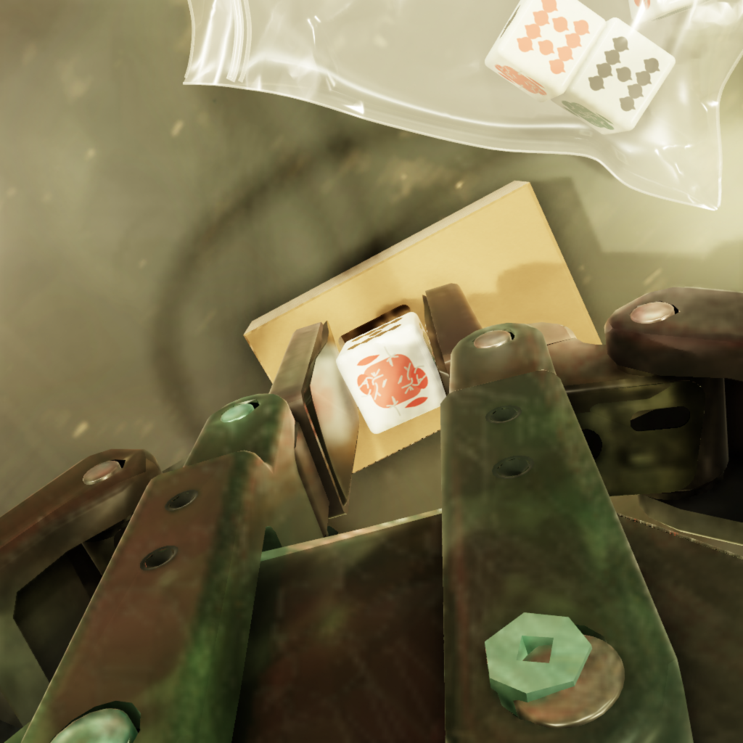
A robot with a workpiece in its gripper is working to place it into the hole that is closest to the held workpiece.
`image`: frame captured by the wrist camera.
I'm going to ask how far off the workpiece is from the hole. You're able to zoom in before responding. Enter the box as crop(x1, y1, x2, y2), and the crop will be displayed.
crop(270, 260, 500, 490)
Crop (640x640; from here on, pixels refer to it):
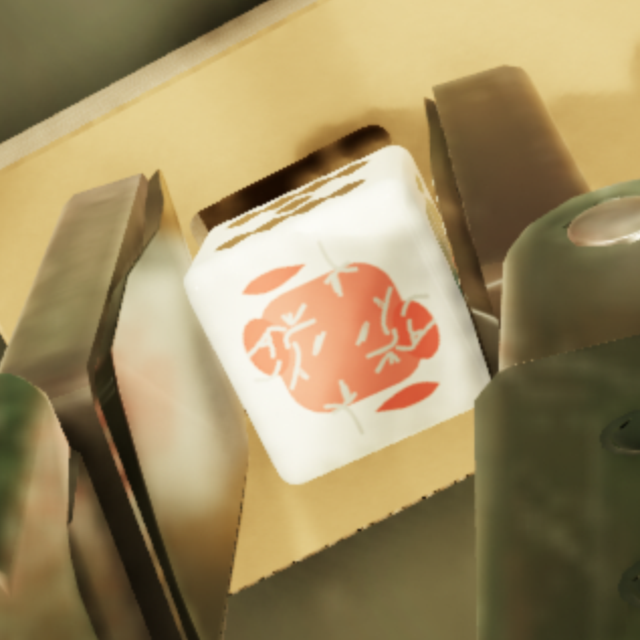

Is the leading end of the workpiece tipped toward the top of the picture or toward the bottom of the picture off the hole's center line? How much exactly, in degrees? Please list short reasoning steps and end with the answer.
Leading end at (351, 283)
10 mm back along its center line: (347, 316)
If it were straight, that would be at (360, 323)
The difference has a component of 7.1 px toward the top of the picture
At about 14.39 px/mm, that's 7.1 / 14.39 = 0.5 mm
Its rear end leans asin(0.5 / 10) = 3° that way, so its leading end points toward the bottom of the picture
Answer: 3 degrees down

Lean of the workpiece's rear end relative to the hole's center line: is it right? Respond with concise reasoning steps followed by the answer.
Leading end at (351, 283)
10 mm back along its center line: (347, 316)
If it were straight, that would be at (360, 323)
The difference has a component of 12.8 px left
At about 15.0 px/mm, that's 12.8 / 15.0 = 0.9 mm
Its rear end leans asin(0.9 / 10) = 5° that way, so its leading end points right
Answer: no

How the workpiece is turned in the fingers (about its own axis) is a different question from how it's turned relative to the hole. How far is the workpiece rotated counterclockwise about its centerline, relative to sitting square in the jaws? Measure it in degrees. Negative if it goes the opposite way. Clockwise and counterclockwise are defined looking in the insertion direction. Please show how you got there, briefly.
Across its leading end, its midline runs from (252, 330) to (451, 236)
Square in the fingers, that would run from (245, 313) to (458, 253)
So it's rolled about 10° counterclockwise
Answer: 10

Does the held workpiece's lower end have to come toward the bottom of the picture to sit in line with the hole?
yes

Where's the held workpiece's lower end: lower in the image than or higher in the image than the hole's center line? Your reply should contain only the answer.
higher

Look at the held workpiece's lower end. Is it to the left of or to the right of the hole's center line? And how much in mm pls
0.5 mm right

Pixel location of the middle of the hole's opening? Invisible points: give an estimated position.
(332, 263)

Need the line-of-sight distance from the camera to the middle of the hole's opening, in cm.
15.6 cm

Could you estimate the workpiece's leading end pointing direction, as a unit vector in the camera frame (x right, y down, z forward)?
[0.06, -0.23, 0.97]

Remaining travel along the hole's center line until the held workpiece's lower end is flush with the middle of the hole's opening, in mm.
15.0 mm

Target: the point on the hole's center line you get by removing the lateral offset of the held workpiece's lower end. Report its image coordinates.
(343, 317)

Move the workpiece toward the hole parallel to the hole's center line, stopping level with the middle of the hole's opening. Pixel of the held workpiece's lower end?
(339, 232)
